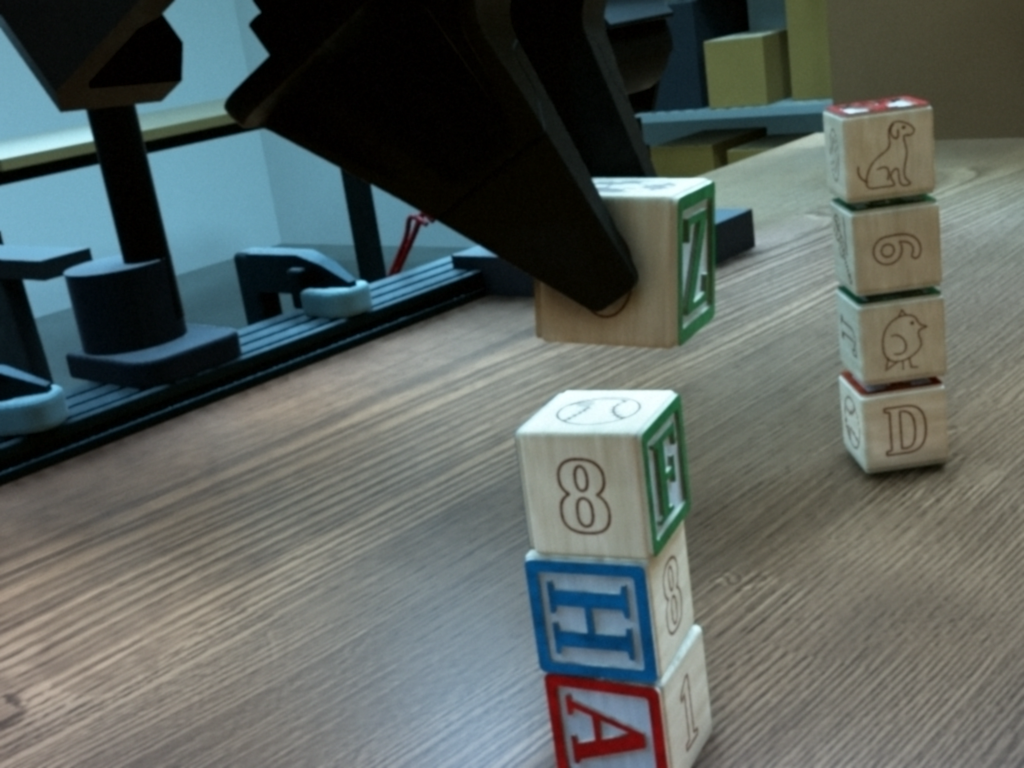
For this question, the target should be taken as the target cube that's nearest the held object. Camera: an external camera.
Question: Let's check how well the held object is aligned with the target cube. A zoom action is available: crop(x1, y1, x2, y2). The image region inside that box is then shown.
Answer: crop(450, 120, 900, 570)
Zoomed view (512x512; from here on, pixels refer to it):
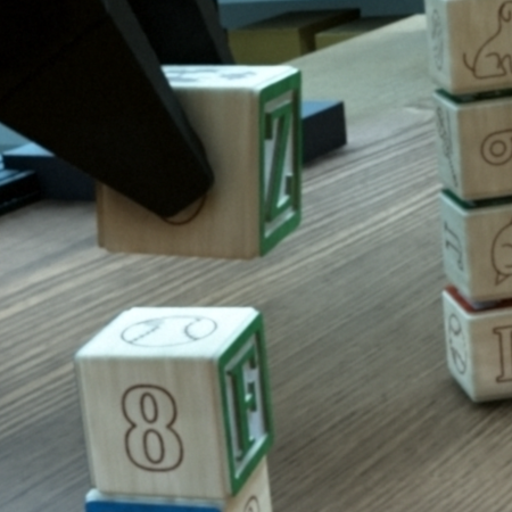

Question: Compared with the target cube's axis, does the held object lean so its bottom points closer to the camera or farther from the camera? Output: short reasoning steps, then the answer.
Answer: If it were straight, the held object would be seen about 75° from end-on
It's seen about 77° from end-on
Its top leans 77 - 75 = 2° farther from the camera, so its bottom points closer to the camera
Answer: Closer

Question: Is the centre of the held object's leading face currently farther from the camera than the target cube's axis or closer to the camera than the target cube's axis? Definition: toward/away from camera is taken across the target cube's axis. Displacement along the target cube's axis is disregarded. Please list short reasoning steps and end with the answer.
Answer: Bottom at [202, 238], target cube at [168, 329]
Gap along the axis ≈ 22.0 mm
Pushed straight on, it lands at [216, 352]
Its miss has a component of 28.2 px closer to the camera
Scale that way ≈ 1.7 px/mm
Offset = 28.2 / 1.7 = 16.6 mm
Answer: Closer

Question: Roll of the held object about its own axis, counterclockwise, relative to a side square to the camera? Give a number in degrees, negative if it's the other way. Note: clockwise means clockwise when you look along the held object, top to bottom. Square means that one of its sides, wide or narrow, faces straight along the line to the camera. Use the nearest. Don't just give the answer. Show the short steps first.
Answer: Across its bottom, its midline runs from [126, 234] to [282, 242]
Square to the camera, that would run from [121, 240] to [284, 237]
So it's rolled about 18° clockwise
Answer: -18

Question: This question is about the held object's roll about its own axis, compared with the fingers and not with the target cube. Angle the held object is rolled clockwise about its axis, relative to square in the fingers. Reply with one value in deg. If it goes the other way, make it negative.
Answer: 1

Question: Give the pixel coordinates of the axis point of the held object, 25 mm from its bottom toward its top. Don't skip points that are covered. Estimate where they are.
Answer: [200, 101]

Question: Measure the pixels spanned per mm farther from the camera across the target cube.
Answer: 1.6

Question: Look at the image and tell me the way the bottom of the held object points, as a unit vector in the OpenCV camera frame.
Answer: [0.04, 0.96, 0.26]

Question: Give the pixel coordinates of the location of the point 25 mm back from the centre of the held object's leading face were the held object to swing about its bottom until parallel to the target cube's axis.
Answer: [186, 103]
